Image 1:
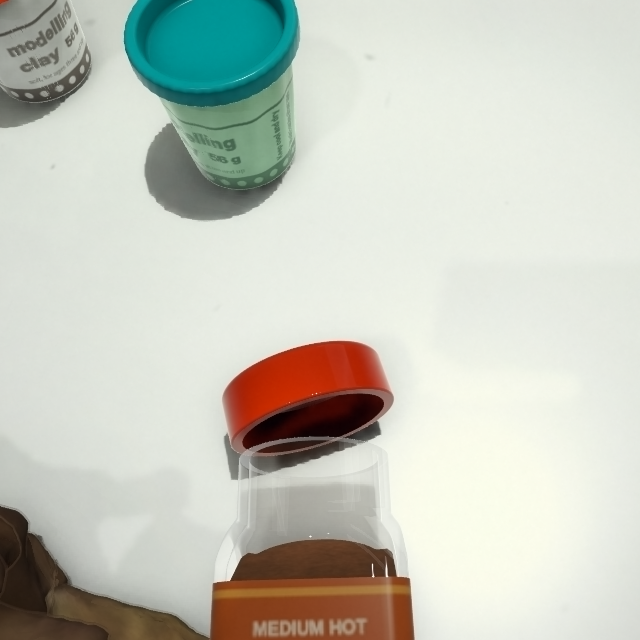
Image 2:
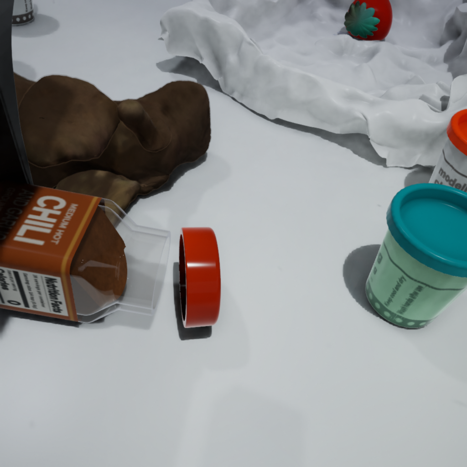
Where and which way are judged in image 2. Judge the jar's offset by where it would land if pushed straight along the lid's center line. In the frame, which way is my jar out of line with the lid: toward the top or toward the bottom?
top

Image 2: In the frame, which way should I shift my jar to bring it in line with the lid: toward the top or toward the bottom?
bottom

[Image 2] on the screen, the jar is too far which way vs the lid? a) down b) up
b

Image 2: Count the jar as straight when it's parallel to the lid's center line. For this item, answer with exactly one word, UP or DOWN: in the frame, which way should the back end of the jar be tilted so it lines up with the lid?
DOWN

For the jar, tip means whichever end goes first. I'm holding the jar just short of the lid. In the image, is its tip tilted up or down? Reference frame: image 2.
Down

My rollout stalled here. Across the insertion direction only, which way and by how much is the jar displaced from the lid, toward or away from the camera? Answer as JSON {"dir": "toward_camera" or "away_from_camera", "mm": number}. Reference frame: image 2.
{"dir": "away_from_camera", "mm": 1.1}

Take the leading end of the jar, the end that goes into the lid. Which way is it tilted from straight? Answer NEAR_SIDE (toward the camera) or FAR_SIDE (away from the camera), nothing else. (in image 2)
NEAR_SIDE

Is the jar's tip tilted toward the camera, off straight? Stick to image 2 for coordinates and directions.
Yes.

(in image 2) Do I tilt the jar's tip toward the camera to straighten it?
No.
